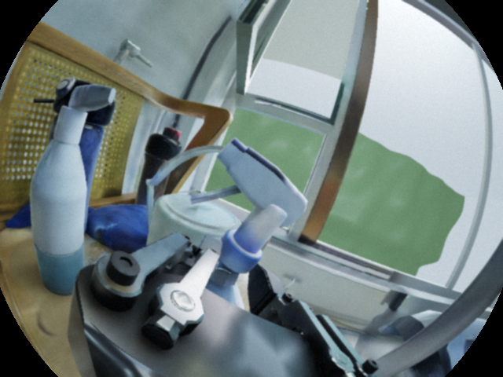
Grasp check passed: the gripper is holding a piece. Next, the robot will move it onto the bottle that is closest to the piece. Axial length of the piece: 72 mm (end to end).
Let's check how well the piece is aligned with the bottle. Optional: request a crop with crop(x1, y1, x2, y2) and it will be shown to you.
crop(160, 140, 350, 330)
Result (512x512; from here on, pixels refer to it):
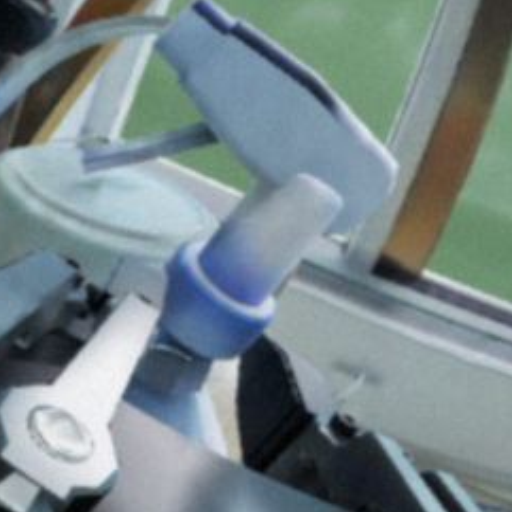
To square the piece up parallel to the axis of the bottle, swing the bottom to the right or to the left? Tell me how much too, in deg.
right, 15°
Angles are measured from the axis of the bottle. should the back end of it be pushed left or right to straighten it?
left
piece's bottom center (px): x=197, y=317
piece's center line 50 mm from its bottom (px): x=309, y=181
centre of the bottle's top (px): x=178, y=336
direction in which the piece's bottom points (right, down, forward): [-0.59, 0.79, 0.16]
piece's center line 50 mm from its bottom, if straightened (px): x=263, y=153
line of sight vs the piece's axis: 61°
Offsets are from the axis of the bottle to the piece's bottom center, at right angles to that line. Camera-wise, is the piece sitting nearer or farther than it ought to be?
nearer
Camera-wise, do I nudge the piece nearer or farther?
farther
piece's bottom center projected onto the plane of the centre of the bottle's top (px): x=184, y=350
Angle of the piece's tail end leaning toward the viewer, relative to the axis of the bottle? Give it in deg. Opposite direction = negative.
+3
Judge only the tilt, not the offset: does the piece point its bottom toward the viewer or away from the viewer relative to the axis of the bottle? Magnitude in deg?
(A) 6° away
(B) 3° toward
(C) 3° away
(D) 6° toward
C
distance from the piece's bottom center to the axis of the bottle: 6.9 mm
